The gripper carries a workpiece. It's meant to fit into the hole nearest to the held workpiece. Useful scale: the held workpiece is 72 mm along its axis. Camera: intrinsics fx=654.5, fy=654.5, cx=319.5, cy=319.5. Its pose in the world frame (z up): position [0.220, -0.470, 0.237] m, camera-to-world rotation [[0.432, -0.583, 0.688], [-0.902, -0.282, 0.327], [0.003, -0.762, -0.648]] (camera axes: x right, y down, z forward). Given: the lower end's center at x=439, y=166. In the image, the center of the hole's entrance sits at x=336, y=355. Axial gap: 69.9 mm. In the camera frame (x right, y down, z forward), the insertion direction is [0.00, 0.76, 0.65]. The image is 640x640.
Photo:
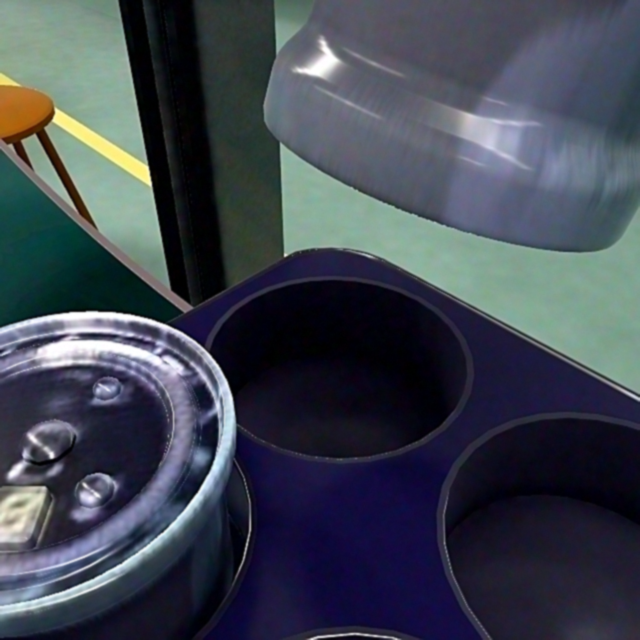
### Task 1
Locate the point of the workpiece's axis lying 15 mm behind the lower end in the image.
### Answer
x=470, y=88
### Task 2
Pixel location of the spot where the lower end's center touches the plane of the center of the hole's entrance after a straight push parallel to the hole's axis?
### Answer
x=407, y=410
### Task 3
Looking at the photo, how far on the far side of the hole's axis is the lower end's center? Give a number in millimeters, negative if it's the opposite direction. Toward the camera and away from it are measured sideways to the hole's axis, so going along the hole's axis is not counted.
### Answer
-19
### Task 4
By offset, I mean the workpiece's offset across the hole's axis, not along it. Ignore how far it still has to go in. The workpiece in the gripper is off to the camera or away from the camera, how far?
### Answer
To the camera, 19 mm.
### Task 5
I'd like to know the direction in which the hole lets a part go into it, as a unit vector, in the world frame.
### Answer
[0.00, 0.00, -1.00]
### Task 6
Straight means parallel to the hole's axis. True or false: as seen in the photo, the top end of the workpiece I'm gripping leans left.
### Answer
False
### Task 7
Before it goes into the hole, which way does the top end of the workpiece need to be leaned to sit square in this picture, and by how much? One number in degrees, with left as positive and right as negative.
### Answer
15°
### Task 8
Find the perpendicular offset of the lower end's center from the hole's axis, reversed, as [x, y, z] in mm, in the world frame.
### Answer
[10.8, 25.3, 0.0]
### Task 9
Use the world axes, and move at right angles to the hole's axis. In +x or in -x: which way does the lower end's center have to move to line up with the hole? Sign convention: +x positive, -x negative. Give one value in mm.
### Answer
11
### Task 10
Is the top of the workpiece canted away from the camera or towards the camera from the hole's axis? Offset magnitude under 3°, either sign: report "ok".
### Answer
away
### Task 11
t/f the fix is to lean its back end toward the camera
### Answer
true
